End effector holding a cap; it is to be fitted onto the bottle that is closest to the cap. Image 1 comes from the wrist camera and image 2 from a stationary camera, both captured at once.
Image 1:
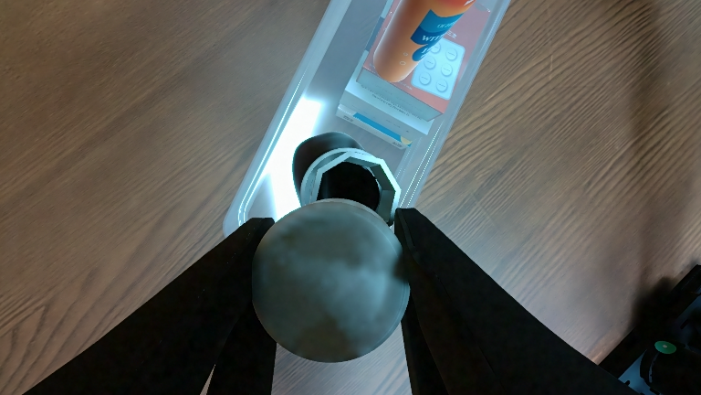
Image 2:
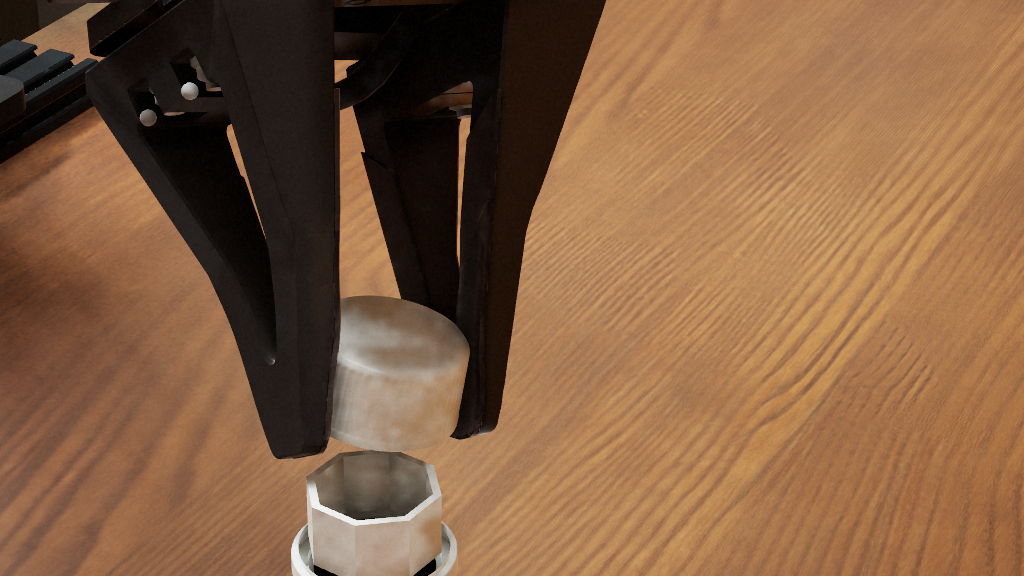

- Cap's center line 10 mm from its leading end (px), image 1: (331, 274)
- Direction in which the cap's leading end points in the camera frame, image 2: [-0.19, 0.87, 0.46]
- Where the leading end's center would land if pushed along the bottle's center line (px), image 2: (376, 436)
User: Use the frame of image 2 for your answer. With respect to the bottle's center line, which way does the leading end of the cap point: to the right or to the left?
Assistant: Left
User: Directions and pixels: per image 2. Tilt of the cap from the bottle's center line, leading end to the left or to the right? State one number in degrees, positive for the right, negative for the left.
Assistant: -10
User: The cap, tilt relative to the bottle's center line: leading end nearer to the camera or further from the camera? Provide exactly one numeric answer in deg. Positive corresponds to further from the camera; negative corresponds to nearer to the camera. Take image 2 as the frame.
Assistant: -1
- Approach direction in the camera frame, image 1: [-0.16, -0.05, 0.99]
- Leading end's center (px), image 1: (335, 261)
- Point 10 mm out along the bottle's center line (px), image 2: (372, 438)
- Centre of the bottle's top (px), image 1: (356, 197)
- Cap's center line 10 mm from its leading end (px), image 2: (385, 360)
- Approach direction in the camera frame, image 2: [-0.01, 0.87, 0.49]
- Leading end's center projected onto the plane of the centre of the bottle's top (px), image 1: (333, 254)
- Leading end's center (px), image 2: (376, 407)
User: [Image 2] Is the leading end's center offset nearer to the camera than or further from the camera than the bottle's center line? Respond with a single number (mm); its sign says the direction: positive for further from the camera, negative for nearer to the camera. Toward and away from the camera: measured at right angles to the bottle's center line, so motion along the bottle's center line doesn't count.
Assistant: 15.8
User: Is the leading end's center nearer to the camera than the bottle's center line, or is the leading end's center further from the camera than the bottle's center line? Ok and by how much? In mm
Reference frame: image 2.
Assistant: 15.8 mm further
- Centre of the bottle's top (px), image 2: (373, 485)
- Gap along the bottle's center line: 6.2 mm
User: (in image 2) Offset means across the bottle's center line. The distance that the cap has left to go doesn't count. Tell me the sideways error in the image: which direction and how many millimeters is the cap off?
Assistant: Right, 0.7 mm
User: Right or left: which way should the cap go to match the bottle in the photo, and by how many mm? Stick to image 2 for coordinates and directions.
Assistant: Left, 0.7 mm
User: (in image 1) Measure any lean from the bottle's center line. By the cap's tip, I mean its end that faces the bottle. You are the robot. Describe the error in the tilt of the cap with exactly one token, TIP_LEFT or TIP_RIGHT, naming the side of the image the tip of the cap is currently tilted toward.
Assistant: TIP_RIGHT
